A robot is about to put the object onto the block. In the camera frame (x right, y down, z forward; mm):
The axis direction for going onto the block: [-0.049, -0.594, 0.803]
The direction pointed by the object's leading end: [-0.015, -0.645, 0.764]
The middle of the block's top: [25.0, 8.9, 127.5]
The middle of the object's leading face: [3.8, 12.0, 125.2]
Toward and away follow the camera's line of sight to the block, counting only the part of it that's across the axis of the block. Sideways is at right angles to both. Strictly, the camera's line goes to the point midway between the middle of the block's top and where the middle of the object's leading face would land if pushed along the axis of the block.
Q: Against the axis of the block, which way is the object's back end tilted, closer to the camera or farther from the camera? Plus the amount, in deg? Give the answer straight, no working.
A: Farther, 3 degrees

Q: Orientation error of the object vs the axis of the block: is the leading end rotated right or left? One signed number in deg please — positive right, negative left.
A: +3

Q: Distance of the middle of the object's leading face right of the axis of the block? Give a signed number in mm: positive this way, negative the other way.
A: -21.1
